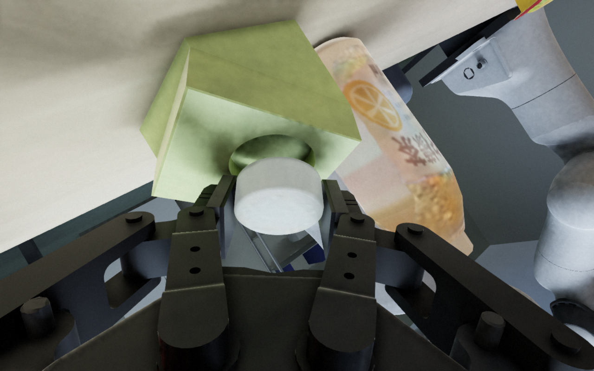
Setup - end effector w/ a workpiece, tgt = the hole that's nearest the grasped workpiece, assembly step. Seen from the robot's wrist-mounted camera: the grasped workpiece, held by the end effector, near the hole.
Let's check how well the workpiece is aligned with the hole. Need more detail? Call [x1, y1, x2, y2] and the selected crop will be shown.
[210, 80, 380, 250]
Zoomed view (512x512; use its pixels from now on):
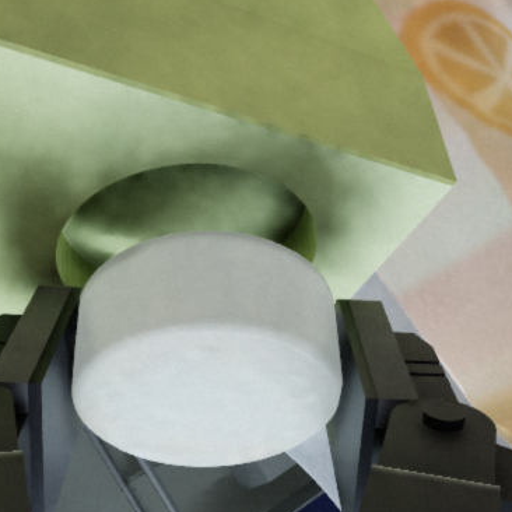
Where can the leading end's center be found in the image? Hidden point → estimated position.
[206, 312]
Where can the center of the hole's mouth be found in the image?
[188, 256]
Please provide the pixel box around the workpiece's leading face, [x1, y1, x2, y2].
[78, 227, 332, 381]
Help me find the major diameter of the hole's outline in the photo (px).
261 px
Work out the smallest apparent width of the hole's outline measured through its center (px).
166 px
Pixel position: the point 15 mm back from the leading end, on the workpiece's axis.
[207, 395]
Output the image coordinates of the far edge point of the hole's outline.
[197, 330]
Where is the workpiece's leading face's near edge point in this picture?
[198, 227]
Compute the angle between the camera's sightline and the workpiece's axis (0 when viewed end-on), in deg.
53.2 degrees
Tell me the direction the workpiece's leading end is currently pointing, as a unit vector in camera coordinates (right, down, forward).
[-0.04, -0.80, 0.59]
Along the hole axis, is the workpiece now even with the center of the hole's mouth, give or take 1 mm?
No
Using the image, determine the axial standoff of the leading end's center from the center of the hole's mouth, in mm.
8 mm
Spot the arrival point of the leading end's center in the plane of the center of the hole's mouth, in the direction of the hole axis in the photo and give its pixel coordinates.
[202, 270]
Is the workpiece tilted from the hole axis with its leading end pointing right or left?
Right
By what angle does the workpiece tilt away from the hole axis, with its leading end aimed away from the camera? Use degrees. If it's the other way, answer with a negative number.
0.7
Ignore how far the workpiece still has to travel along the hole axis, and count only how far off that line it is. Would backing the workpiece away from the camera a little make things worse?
Yes
